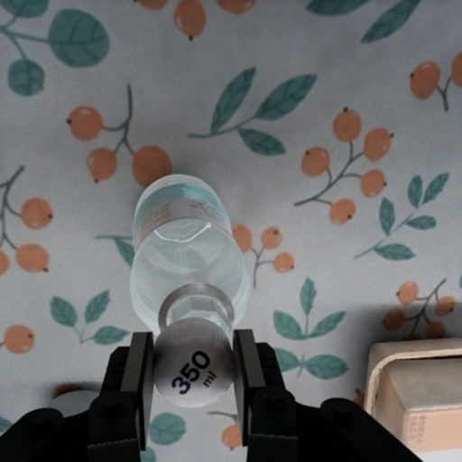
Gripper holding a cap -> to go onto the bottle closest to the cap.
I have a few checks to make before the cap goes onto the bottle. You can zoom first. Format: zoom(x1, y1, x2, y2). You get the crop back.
zoom(120, 260, 250, 390)
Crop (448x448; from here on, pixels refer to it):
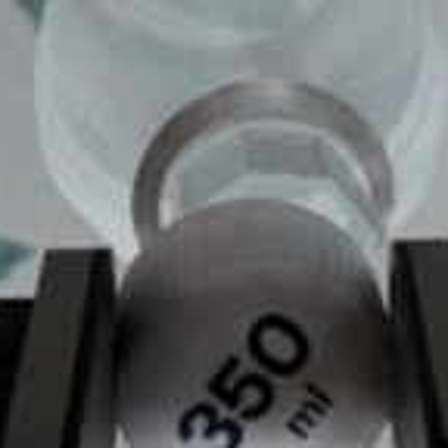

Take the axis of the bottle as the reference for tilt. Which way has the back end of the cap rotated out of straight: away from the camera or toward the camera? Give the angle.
Toward the camera, 3°

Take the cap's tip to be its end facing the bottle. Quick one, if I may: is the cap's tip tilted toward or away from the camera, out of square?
Away

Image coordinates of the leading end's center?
(248, 319)

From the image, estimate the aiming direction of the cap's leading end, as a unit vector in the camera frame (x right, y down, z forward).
[-0.14, -0.29, 0.95]

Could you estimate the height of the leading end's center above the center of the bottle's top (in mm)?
10

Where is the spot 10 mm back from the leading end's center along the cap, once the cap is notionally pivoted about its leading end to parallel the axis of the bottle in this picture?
(254, 372)
